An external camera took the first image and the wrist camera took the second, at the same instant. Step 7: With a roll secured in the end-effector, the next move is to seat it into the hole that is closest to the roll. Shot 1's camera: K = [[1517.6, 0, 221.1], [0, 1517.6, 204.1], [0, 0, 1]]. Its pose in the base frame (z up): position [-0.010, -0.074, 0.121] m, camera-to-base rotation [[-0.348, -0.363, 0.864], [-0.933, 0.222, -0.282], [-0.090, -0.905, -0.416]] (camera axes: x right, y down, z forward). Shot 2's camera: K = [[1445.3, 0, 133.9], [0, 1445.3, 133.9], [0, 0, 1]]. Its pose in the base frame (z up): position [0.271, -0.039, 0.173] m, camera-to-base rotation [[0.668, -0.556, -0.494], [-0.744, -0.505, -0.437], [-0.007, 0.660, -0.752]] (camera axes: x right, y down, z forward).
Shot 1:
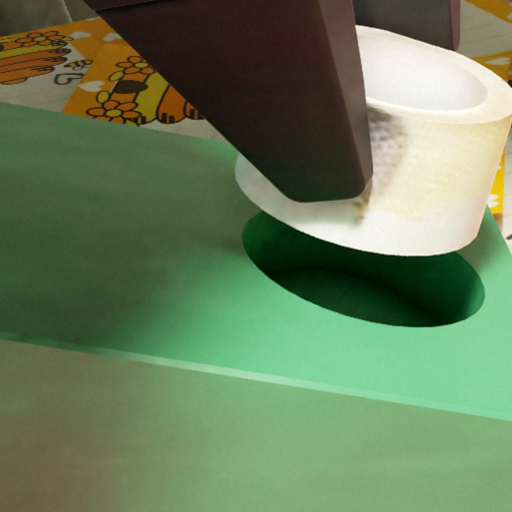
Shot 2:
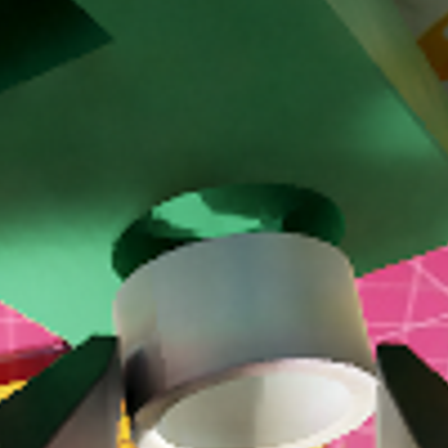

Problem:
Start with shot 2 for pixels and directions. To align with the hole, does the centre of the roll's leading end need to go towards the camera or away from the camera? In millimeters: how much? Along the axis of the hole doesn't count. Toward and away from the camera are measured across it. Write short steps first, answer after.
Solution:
Shot 2: leading end at [232, 294], hole at [228, 245]
Shot 1: leading end at [356, 195], hole at [363, 261]
Let g be the gap along the axis, d the offset away from shot 2's camera, and s the offset to the right in shot 2
s ≈ -0.7 mm
In shot 2 it looks 6.9 mm out along the axis: 0.88 g + 0.47 d = 6.9
In shot 1 it looks -3.4 mm across the axis (right is positive): 0.99 d + 0.12 s = -3.4
Solving: g = 9.6 mm, d = -3.3 mm
Answer: 3.3 mm away

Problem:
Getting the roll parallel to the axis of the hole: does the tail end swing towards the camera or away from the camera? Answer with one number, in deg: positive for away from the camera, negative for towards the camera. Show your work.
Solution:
If it were straight, the roll would be seen about 64° from end-on
It's seen about 63° from end-on
Its tail end leans 64 - 63 = 1° towards the camera, so its leading end points away from the camera
Answer: 1

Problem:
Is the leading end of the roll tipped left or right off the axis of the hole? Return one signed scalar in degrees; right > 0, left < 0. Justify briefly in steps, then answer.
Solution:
Leading end at [232, 294]
10 mm back along its center line: [244, 357]
If it were straight, that would be at [244, 358]
The difference has a component of 0.1 px left
At about 7.2 px/mm, that's 0.1 / 7.2 = 0.0 mm
Its tail end leans asin(0.0 / 10) = 0° that way
Answer: 0
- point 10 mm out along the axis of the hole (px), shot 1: [381, 198]
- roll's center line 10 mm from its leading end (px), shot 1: [374, 129]
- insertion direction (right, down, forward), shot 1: [-0.21, 0.89, 0.41]
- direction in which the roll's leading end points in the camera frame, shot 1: [-0.20, 0.89, 0.41]
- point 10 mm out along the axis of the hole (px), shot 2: [239, 305]
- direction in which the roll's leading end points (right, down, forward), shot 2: [-0.13, -0.82, 0.55]
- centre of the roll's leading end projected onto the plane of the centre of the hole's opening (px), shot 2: [221, 235]
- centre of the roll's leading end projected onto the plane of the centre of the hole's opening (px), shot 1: [339, 255]

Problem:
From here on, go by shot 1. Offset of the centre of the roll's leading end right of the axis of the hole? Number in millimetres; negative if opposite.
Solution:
-3.4
